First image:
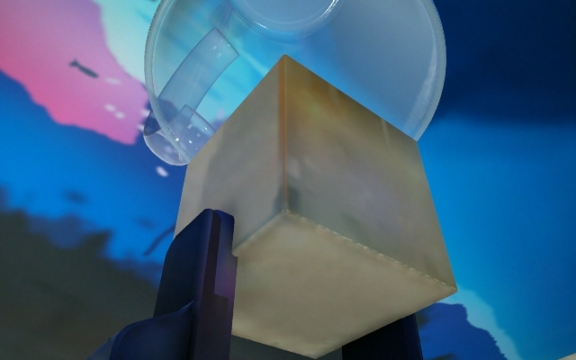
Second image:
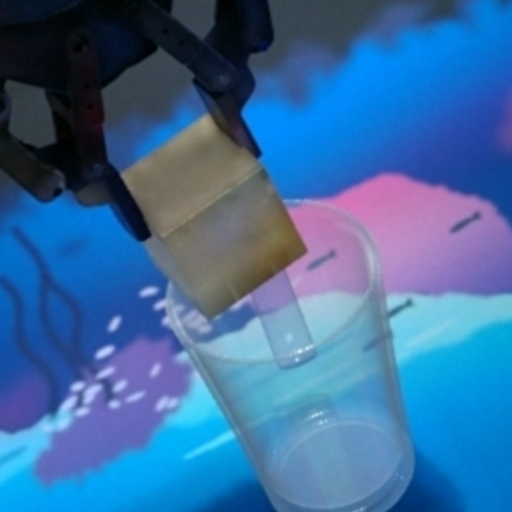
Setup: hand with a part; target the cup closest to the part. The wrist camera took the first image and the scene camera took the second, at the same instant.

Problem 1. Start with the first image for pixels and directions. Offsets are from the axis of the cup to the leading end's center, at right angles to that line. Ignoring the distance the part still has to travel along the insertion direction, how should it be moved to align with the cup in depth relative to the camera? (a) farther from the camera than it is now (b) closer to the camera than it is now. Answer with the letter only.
b

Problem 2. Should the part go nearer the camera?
Yes

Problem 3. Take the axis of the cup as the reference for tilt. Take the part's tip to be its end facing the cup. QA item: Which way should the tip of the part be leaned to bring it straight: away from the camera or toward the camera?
The tip should be leaned 8.2° away from the camera.
